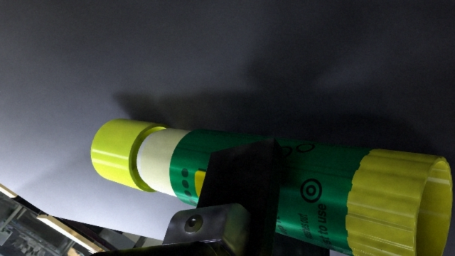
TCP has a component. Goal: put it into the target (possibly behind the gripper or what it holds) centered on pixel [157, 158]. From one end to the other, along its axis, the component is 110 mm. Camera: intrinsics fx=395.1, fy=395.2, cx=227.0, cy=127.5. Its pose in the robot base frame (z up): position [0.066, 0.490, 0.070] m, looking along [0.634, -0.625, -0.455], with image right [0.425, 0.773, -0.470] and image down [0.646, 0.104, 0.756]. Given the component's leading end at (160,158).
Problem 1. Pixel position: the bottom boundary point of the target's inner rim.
(149,189)
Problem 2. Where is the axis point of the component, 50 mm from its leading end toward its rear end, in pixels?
(248,177)
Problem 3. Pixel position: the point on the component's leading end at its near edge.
(136,153)
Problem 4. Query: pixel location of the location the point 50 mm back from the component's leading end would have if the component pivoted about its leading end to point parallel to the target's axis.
(254,179)
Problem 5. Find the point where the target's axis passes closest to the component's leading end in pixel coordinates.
(163,159)
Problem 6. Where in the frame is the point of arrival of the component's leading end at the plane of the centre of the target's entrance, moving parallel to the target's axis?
(154,157)
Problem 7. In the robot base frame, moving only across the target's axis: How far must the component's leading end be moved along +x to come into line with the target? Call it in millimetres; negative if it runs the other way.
1.6
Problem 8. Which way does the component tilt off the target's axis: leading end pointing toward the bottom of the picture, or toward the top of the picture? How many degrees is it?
0 degrees
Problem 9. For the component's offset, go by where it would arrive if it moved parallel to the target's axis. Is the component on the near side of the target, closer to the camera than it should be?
Yes
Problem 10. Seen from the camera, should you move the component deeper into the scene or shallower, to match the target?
Deeper
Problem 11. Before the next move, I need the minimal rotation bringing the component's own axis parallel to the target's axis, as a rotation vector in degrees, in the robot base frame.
[-2, 0, -4]
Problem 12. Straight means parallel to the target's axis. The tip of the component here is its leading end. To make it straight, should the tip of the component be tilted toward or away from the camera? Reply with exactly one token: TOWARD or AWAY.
TOWARD
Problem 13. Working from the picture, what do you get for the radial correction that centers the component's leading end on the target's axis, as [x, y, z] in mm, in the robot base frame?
[1.6, 0.0, -0.6]
